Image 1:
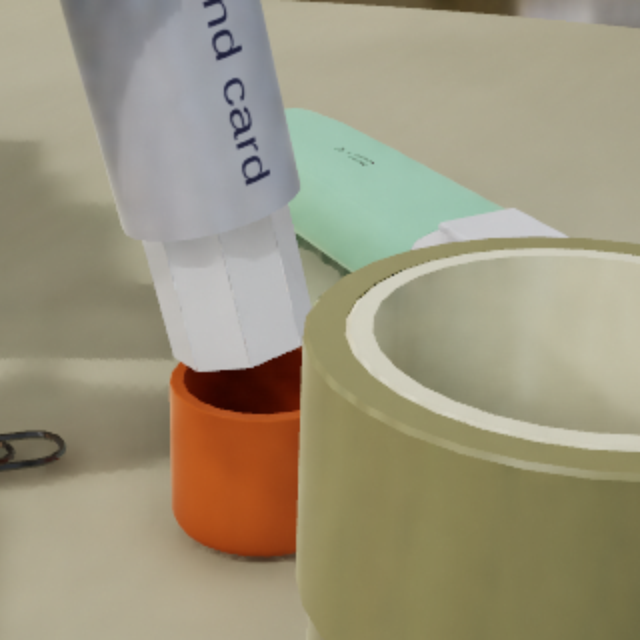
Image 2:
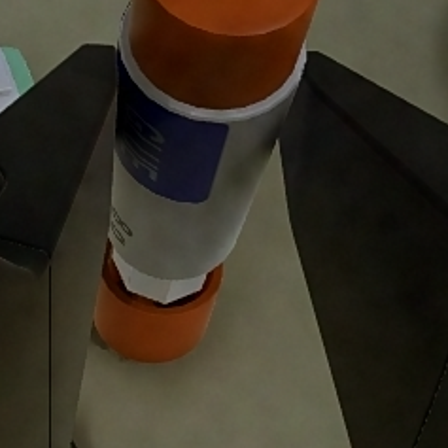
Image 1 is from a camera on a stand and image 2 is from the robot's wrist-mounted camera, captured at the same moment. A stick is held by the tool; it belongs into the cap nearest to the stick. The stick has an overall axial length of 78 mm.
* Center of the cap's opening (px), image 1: [260, 378]
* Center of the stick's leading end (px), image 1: [244, 339]
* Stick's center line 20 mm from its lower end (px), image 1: [203, 177]
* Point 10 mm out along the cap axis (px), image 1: [261, 300]
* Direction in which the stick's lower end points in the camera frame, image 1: [0.24, 0.87, 0.44]
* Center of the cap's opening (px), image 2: [161, 263]
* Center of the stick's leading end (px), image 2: [163, 256]
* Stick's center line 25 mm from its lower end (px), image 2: [178, 195]
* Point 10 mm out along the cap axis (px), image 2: [168, 230]
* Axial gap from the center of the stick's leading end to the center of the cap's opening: 5 mm
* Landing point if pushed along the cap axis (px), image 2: [159, 272]
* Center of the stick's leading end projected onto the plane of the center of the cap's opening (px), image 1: [243, 377]
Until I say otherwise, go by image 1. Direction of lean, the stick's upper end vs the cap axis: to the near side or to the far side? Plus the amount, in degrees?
1 degree to the far side
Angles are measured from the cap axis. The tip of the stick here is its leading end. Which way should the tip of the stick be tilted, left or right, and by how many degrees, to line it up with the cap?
Left, 13 degrees
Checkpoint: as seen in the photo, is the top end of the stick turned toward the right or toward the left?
left
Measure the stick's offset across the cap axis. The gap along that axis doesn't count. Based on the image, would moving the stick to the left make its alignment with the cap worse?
Yes
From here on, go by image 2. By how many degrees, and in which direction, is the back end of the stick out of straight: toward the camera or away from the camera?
13°, toward the camera
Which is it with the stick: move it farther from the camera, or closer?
Move it farther from the camera, 2 mm.
